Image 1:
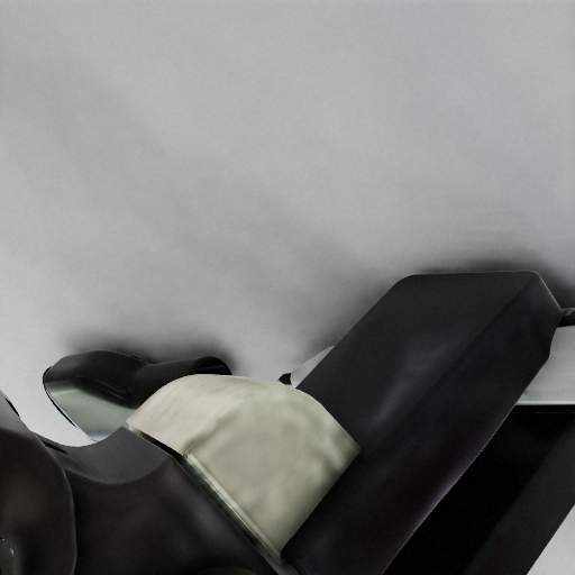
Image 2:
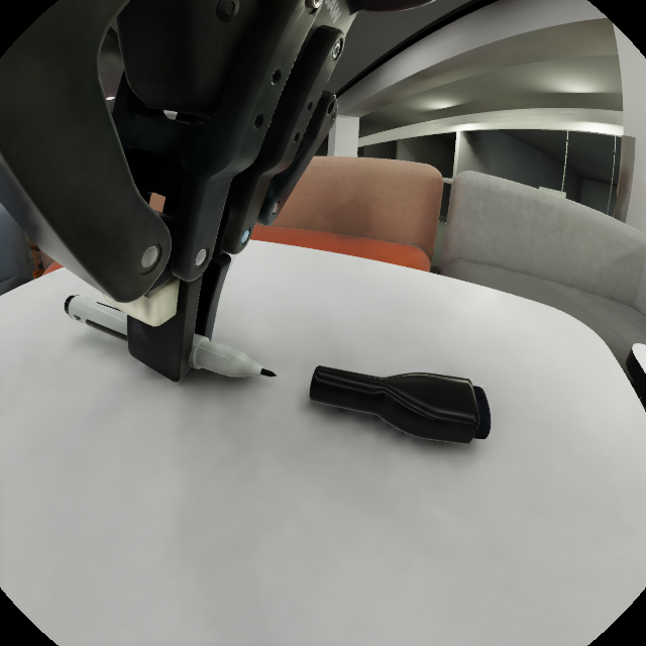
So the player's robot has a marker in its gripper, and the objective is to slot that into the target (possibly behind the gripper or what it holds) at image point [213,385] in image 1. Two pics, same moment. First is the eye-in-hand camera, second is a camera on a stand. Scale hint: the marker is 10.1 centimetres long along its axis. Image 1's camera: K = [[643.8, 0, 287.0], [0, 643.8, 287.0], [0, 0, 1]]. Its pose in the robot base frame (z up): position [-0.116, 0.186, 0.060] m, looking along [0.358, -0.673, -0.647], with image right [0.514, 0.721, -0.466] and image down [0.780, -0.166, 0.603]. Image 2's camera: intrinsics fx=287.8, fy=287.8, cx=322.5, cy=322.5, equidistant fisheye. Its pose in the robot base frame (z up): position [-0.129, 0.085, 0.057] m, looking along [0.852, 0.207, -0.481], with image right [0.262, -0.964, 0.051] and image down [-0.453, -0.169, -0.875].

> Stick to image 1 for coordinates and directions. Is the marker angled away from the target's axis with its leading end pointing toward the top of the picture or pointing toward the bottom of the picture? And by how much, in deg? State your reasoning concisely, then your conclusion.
Leading end at (277, 379)
10 mm back along its center line: (319, 377)
If it were straight, that would be at (324, 375)
The difference has a component of 1.4 px toward the bottom of the picture
At about 6.76 px/mm, that's 1.4 / 6.76 = 0.2 mm
Its rear end leans asin(0.2 / 10) = 1° that way, so its leading end points toward the top of the picture
=> up, 1 deg
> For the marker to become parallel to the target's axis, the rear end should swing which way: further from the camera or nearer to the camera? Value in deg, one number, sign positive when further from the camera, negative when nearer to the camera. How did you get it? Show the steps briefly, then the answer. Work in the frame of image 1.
Leading end at (277, 379)
10 mm back along its center line: (319, 377)
If it were straight, that would be at (324, 375)
The difference has a component of 5.7 px nearer to the camera
At about 4.34 px/mm, that's 5.7 / 4.34 = 1.3 mm
Its rear end leans asin(1.3 / 10) = 7° that way, so its leading end points further from the camera
=> 7
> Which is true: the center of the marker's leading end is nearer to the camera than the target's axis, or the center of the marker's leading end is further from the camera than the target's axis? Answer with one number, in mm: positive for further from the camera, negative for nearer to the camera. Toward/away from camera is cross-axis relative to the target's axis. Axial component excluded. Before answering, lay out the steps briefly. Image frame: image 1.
Image 1: leading end at (277, 379), target at (213, 385)
Image 2: leading end at (277, 375), target at (314, 383)
Let g be the gap along the axis, d the offset away from image 1's camera, and s the offset downward in image 1
s ≈ 0.2 mm
In image 1 it looks 10.3 mm out along the axis: 0.64 g + 0.77 d = 10.3
In image 2 it looks 11.1 mm out along the axis: 0.98 g - 0.2 d - 0.03 s = 11.1
Solving: g = 12.0 mm, d = 3.4 mm
=> 3.4
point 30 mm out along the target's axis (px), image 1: (353, 370)
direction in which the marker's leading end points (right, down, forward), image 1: [-0.63, 0.15, 0.76]
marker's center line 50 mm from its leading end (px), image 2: (146, 334)
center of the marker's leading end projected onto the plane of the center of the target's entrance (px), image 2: (316, 384)
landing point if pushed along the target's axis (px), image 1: (228, 384)
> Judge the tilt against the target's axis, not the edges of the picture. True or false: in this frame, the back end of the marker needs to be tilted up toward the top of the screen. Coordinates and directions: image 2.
False
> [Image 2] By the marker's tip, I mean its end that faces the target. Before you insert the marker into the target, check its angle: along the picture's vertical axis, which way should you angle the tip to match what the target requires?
Up
